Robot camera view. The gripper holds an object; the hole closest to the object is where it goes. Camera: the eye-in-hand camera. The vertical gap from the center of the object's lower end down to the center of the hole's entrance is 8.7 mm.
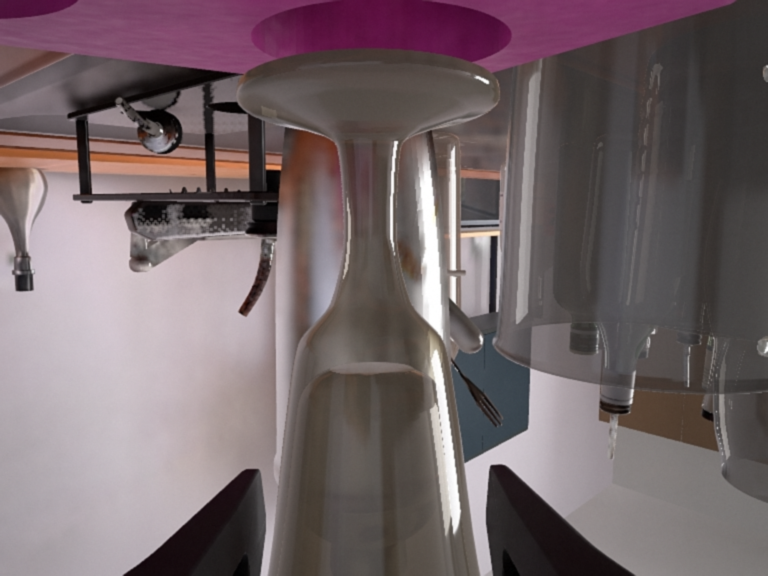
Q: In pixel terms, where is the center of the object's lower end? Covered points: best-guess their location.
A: [368, 92]

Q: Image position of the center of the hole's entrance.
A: [381, 43]

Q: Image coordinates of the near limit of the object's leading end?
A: [366, 47]

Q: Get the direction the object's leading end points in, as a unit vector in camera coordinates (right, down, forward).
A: [-0.01, -1.00, -0.06]

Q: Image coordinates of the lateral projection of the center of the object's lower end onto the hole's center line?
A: [381, 97]

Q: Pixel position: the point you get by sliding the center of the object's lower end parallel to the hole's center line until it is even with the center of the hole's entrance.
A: [368, 35]

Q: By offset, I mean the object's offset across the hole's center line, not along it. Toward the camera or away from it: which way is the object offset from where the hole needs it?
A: Toward

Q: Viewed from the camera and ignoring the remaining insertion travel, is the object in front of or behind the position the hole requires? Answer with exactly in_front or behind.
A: in_front

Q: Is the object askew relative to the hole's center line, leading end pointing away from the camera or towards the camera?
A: Away

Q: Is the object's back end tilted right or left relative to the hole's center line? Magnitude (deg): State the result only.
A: 0.4° right

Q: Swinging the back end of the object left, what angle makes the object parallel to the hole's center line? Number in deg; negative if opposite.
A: 0.4
